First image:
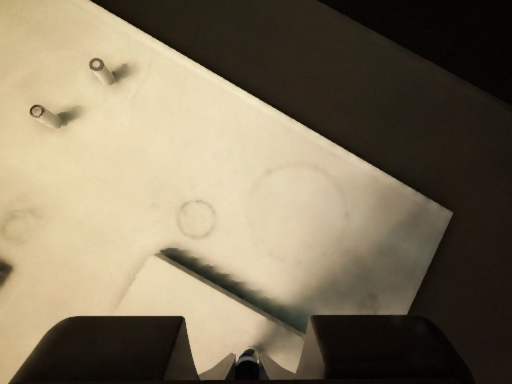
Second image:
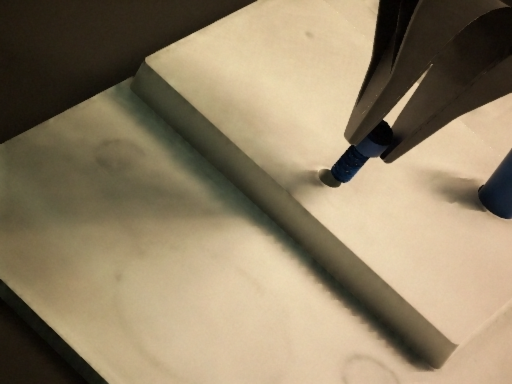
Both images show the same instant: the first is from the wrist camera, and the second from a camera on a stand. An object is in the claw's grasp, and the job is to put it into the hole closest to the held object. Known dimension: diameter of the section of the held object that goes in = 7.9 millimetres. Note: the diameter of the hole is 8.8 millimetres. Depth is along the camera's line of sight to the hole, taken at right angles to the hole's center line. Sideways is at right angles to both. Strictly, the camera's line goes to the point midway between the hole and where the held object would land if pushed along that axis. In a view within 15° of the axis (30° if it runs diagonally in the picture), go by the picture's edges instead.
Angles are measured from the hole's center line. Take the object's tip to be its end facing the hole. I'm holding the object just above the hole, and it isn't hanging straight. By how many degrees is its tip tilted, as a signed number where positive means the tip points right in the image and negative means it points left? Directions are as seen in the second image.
-5°
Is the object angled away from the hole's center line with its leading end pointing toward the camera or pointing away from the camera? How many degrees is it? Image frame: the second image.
Away, 9 degrees
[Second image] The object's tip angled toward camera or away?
away
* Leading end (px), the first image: [245, 360]
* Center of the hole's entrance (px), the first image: [249, 357]
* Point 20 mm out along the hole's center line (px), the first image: [253, 375]
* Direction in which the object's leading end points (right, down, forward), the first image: [-0.06, 0.28, 0.96]
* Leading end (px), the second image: [340, 174]
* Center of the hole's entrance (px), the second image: [329, 177]
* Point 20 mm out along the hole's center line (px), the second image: [355, 139]
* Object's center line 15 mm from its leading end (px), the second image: [360, 151]
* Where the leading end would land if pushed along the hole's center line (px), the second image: [336, 180]
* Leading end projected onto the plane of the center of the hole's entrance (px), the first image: [245, 358]
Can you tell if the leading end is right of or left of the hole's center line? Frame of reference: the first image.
Left
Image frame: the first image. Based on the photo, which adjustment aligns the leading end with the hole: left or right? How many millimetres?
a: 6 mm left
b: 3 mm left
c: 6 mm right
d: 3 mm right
d
